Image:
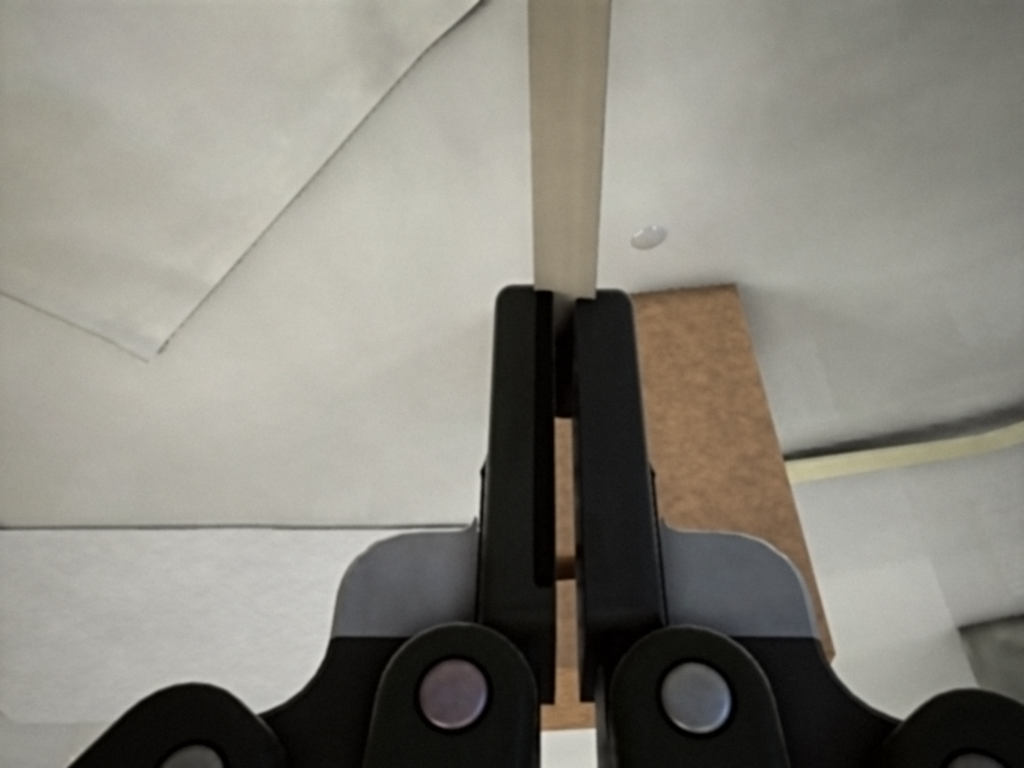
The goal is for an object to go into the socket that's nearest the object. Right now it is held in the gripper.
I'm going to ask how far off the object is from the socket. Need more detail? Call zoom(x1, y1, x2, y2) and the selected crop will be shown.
zoom(240, 220, 750, 730)
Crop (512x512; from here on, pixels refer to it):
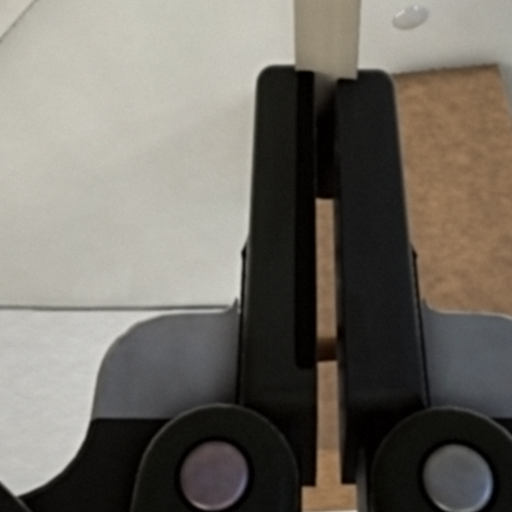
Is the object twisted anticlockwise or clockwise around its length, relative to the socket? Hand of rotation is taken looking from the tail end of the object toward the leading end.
Clockwise
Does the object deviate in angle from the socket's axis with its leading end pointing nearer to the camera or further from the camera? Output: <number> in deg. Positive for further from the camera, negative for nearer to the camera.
-3.0
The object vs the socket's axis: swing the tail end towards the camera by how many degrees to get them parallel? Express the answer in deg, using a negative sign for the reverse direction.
3.0
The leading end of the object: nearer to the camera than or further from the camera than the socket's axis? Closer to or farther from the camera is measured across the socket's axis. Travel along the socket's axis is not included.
Nearer
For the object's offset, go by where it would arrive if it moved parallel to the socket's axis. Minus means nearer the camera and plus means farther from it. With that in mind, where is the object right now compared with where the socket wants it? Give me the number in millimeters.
-4.2 mm
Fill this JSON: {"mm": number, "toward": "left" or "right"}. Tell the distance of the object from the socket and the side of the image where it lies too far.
{"mm": 1.0, "toward": "right"}
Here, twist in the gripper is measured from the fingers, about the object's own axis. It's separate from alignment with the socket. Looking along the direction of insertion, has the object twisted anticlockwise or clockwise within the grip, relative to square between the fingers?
clockwise
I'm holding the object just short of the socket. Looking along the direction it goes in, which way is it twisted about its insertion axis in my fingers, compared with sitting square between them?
Clockwise
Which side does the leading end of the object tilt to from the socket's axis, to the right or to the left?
Left
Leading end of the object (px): (324, 196)
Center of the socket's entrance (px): (335, 346)
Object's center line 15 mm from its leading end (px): (325, 111)
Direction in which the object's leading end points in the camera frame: [0.03, 0.66, 0.75]
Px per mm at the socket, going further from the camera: 5.2
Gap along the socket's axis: 50.5 mm
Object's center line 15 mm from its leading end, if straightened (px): (315, 117)
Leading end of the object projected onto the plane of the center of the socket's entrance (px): (344, 367)
